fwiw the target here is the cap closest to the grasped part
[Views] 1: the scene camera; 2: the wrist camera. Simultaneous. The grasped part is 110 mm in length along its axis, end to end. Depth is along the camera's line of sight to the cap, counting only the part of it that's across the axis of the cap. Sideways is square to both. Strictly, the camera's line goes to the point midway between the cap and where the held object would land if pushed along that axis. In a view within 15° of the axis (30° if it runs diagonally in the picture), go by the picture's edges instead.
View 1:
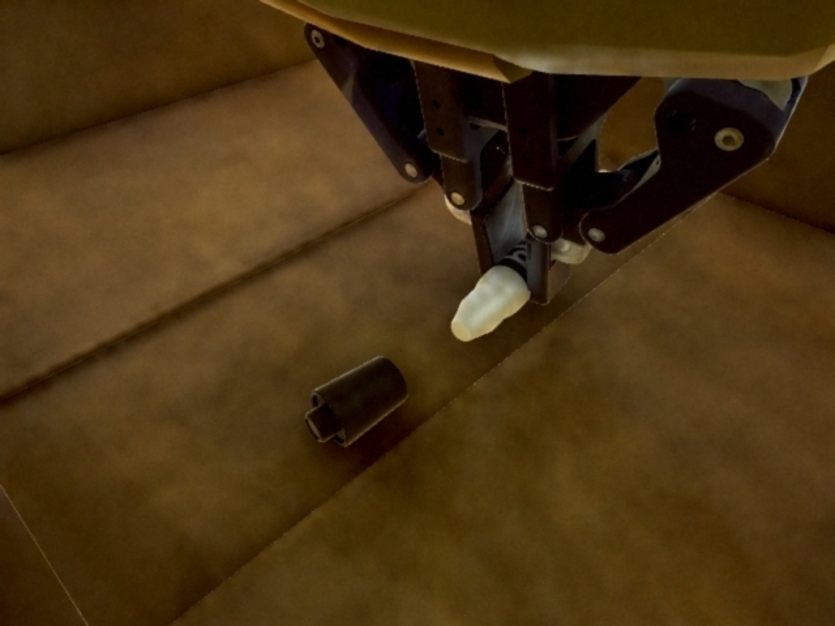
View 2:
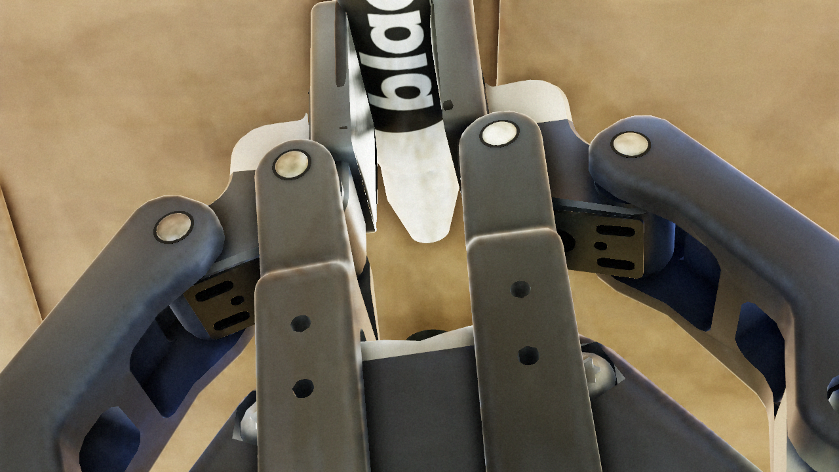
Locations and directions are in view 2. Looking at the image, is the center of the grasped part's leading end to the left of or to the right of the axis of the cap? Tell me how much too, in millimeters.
left, 2.5 mm
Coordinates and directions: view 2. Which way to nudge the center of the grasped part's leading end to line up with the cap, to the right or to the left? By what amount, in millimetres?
right, 2.5 mm
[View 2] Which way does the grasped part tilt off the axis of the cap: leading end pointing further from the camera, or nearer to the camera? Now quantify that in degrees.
further, 2 degrees
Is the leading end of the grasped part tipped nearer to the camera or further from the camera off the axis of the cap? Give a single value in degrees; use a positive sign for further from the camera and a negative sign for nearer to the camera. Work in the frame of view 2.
+2
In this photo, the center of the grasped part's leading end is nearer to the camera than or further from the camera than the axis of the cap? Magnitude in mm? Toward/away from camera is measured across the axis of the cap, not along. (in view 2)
further, 1.9 mm
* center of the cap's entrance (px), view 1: [391, 378]
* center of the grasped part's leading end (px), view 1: [460, 331]
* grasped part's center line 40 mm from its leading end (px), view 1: [524, 270]
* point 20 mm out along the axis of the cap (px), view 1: [440, 346]
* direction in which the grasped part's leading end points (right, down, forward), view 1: [-0.62, 0.55, -0.56]
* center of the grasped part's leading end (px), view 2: [429, 230]
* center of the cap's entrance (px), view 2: [435, 352]
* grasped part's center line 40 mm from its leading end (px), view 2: [398, 52]
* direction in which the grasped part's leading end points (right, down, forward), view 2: [0.15, 0.79, 0.59]
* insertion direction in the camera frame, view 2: [-0.03, 0.82, 0.57]
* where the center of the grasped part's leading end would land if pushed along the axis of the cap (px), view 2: [424, 345]
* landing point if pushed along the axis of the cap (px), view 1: [387, 378]
